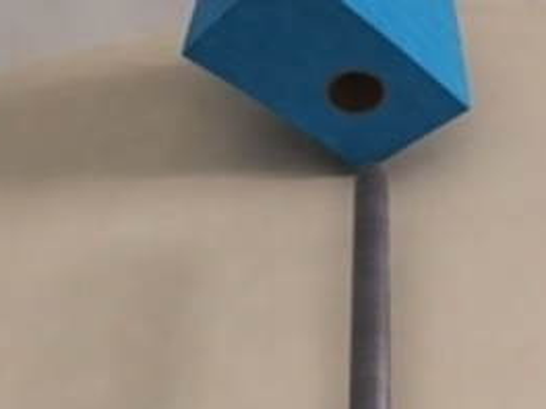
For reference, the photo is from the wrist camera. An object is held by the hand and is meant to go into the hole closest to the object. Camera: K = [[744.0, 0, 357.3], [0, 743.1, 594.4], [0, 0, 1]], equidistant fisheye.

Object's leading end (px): (371, 168)
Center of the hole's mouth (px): (356, 92)
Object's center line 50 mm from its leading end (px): (370, 344)
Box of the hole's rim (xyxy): [328, 72, 383, 112]
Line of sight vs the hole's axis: 38°
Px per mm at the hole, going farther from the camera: 2.9
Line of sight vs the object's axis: 44°
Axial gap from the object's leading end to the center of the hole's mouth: 27.2 mm
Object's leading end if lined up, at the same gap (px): (355, 163)
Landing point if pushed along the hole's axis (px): (370, 97)
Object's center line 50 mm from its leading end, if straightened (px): (374, 346)
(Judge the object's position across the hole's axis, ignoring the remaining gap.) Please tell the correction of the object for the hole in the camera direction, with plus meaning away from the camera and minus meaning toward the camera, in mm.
-1.7 mm
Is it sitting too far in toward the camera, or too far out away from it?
Too far out away from it
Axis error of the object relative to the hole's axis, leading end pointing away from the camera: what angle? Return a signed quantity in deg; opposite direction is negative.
1
